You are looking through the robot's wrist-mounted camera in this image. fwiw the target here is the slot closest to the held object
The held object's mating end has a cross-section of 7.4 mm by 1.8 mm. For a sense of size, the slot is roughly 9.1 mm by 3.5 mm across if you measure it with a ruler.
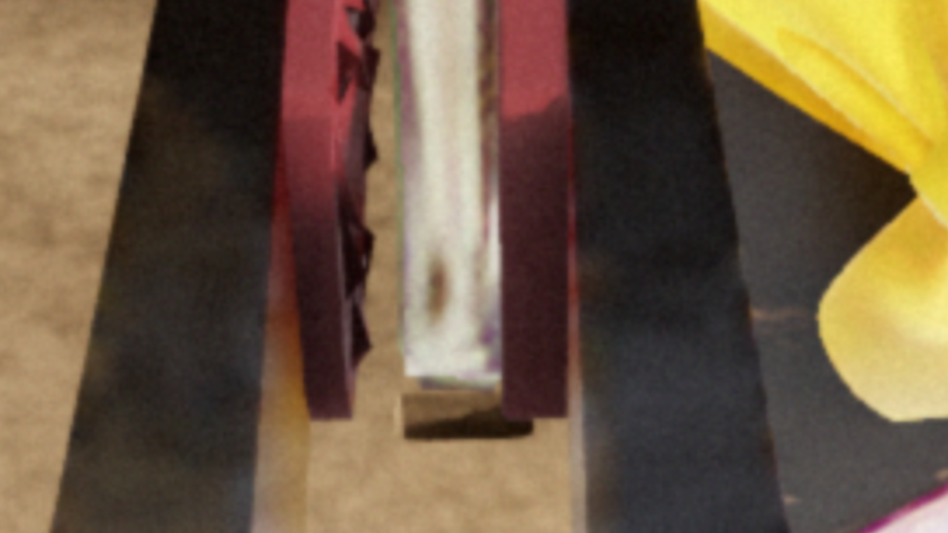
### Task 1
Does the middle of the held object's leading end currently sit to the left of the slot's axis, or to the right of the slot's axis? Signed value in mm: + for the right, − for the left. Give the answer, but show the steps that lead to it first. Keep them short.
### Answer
Leading end at (457, 387), slot at (464, 416)
Gap along the axis ≈ 6.3 mm
Pushed straight in, it lands at (460, 437)
Its miss has a component of 4.9 px to the left
Scale that way ≈ 15.44 px/mm
Offset = 4.9 / 15.44 = 0.3 mm
Answer: -0.3

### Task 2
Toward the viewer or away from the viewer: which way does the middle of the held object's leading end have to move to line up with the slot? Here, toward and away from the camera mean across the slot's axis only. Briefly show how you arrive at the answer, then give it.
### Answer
Leading end at (457, 387), slot at (464, 416)
Gap along the axis ≈ 6.3 mm
Pushed straight in, it lands at (460, 437)
Its miss has a component of 21.0 px toward the viewer
Scale that way ≈ 13.69 px/mm
Offset = 21.0 / 13.69 = 1.5 mm
Answer: Away

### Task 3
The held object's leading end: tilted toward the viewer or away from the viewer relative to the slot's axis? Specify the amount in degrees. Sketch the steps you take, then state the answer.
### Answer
If it were straight, the held object would be seen about 30° from end-on
It's seen about 53° from end-on
Its tail end leans 53 - 30 = 23° away from the viewer, so its leading end points toward the viewer
Answer: Toward, 23°

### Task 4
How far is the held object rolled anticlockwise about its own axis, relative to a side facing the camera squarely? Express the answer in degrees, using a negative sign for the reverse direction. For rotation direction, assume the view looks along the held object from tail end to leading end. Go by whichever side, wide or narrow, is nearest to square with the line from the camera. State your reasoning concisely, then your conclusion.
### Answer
Across its leading end, its midline runs from (409, 385) to (506, 390)
Square to the camera, that would run from (409, 389) to (506, 385)
So it's rolled about 9° clockwise
Answer: -9

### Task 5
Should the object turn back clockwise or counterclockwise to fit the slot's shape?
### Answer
counterclockwise

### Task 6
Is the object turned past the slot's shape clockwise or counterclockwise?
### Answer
clockwise

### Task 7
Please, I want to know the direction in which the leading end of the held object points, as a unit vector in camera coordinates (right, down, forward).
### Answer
[0.01, 0.89, 0.45]

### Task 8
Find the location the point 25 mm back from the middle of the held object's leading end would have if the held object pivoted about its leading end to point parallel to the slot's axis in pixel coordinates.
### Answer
(445, 159)
